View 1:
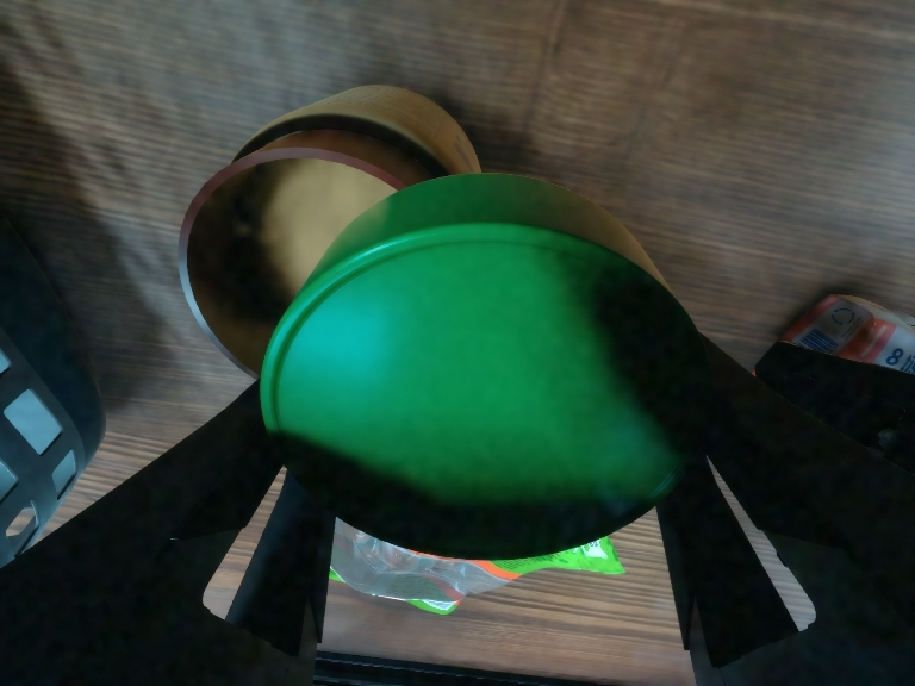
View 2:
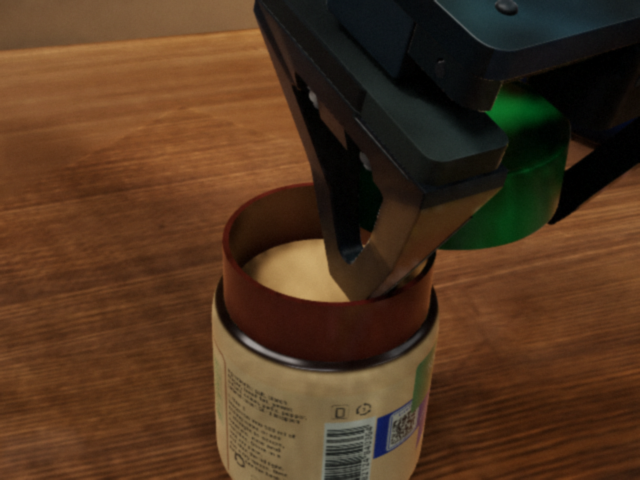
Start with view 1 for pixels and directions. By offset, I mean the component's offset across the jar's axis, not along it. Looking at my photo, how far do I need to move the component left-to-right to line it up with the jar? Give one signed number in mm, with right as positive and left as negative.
-32 mm
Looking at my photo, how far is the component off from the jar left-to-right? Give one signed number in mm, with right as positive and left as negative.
+32 mm
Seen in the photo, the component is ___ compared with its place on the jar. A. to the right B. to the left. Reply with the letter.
A
